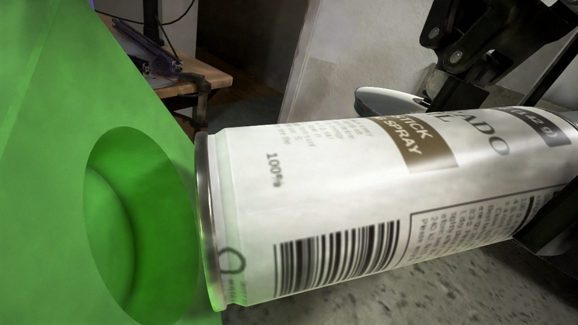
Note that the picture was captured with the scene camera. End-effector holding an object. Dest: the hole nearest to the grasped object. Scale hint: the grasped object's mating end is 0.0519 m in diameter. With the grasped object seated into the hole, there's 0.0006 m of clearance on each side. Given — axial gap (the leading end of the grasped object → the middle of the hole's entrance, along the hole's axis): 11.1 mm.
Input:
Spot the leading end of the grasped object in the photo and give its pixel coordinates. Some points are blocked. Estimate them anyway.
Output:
(207, 216)
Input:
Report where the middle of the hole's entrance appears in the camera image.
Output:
(159, 219)
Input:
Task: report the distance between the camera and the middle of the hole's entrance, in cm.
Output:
8.1 cm
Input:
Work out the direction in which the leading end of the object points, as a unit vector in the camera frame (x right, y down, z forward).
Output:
[-0.96, 0.11, -0.26]
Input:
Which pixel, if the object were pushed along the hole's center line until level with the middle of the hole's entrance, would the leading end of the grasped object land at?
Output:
(170, 228)
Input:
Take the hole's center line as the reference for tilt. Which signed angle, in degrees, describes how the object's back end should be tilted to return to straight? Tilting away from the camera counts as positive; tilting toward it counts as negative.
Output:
-12°
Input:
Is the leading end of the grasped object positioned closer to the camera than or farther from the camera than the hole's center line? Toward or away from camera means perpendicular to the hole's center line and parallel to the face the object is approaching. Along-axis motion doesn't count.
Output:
farther
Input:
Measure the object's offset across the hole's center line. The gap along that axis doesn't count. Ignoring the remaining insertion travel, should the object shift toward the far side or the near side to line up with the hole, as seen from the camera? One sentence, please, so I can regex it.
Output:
It should shift toward the near side.
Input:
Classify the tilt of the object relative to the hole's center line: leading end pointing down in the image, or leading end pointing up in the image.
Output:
up
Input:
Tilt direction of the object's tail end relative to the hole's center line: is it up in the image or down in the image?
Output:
down
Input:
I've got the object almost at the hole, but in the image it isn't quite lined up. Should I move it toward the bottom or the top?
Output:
top
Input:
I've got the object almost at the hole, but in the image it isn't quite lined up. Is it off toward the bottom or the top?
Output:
bottom
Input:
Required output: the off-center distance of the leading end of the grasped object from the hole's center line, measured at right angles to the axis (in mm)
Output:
6.3
